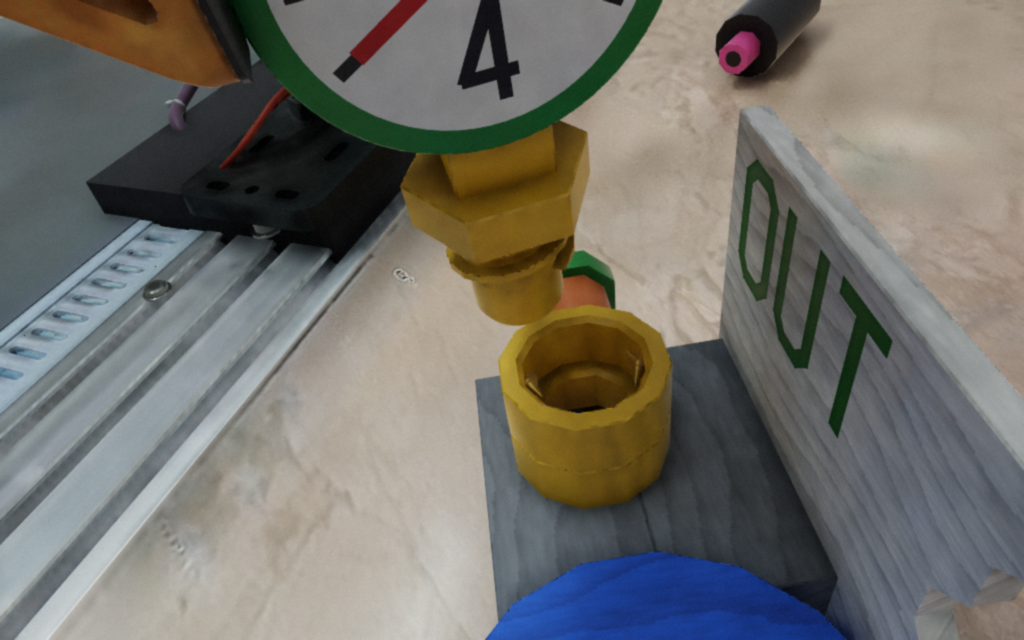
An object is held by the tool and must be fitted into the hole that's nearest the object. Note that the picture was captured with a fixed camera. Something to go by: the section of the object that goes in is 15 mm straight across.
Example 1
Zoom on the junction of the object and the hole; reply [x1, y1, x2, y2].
[250, 0, 830, 580]
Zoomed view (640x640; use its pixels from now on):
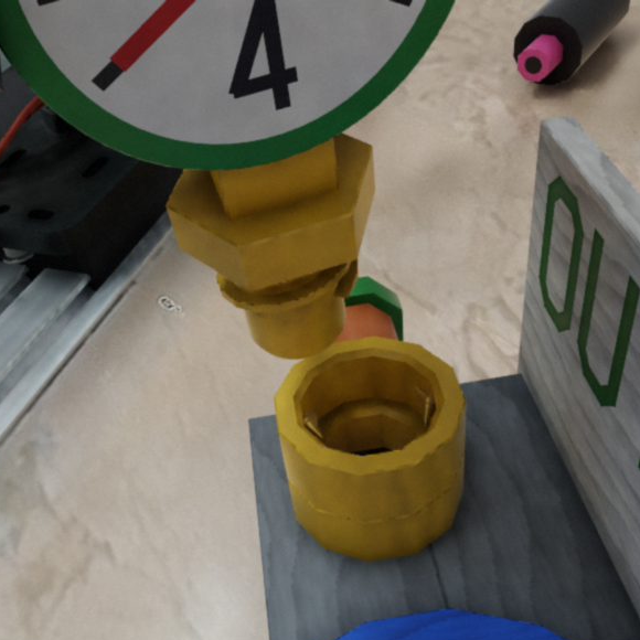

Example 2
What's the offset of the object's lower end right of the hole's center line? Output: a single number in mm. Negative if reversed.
-9.3

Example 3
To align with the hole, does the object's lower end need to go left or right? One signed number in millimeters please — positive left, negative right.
-9.3

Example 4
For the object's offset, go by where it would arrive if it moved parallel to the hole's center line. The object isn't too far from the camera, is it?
Yes, it is.

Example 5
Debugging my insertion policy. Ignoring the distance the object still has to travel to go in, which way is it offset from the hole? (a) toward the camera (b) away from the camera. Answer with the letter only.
b

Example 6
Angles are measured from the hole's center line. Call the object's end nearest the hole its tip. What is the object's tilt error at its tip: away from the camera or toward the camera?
The tip is off by 7° away from the camera.

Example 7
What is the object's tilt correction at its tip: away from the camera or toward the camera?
The tip needs 7° toward the camera.
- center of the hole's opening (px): [367, 398]
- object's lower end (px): [298, 327]
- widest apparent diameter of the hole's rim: 142 px
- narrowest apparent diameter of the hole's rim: 101 px
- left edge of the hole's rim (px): [296, 406]
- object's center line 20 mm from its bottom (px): [279, 228]
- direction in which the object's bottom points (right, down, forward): [0.13, 0.65, 0.75]
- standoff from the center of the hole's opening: 10.2 mm
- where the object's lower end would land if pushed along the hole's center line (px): [305, 375]
